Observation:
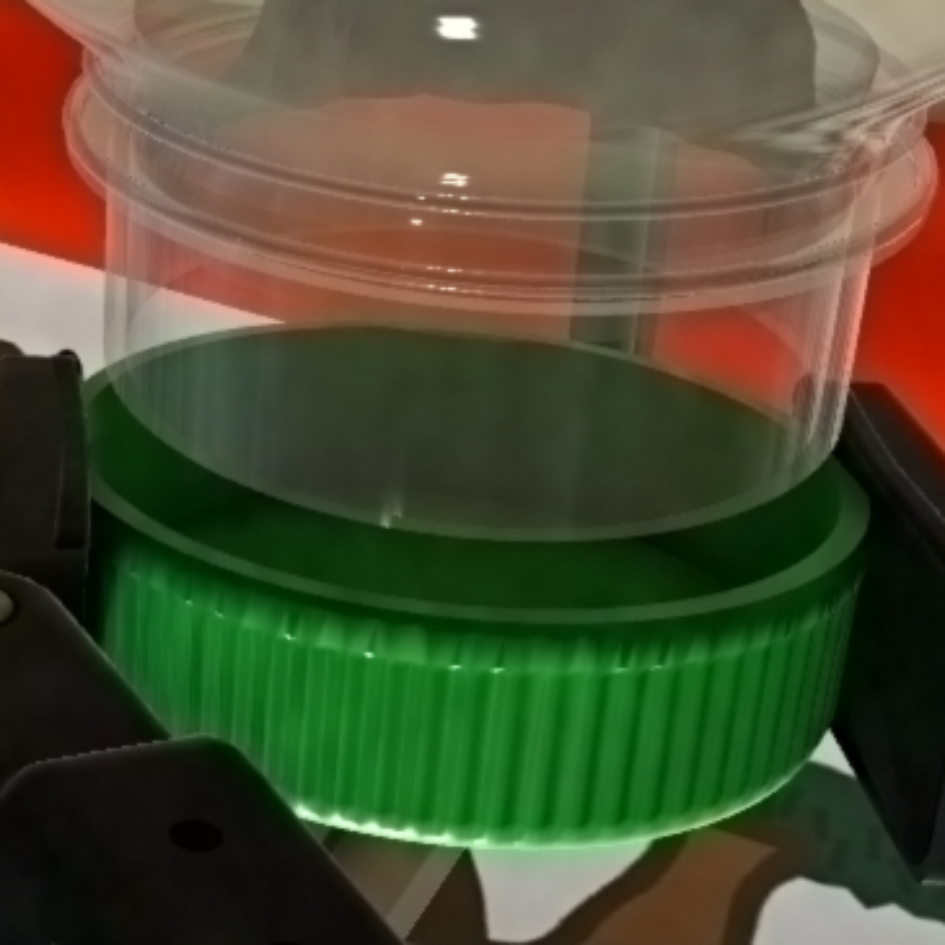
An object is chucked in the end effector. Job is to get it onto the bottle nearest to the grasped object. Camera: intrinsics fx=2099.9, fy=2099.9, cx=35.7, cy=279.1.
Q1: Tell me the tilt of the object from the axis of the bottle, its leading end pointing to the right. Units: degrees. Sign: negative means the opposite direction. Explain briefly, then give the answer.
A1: Leading end at x=449, y=444
10 mm back along its center line: x=438, y=567
If it were straight, that would be at x=439, y=560
The difference has a component of 0.5 px to the left
At about 13.44 px/mm, that's 0.5 / 13.44 = 0.0 mm
Its tail end leans asin(0.0 / 10) = 0° that way
=> 0
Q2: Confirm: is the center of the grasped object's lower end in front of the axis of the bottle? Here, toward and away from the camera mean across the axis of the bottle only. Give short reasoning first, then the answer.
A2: Leading end at x=449, y=444, bottle at x=461, y=360
Gap along the axis ≈ 10.0 mm
Pushed straight on, it lands at x=460, y=322
Its miss has a component of 37.0 px away from the viewer
Scale that way ≈ 5.96 px/mm
Offset = 37.0 / 5.96 = 6.2 mm
=> no
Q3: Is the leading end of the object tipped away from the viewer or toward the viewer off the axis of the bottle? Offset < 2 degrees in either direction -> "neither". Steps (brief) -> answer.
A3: Leading end at x=449, y=444
10 mm back along its center line: x=438, y=567
If it were straight, that would be at x=439, y=560
The difference has a component of 8.1 px toward the viewer
At about 6.83 px/mm, that's 8.1 / 6.83 = 1.2 mm
Its tail end leans asin(1.2 / 10) = 7° that way, so its leading end points away from the viewer
=> away
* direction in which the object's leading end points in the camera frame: [0.03, -0.95, -0.30]
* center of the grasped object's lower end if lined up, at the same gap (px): x=450, y=485
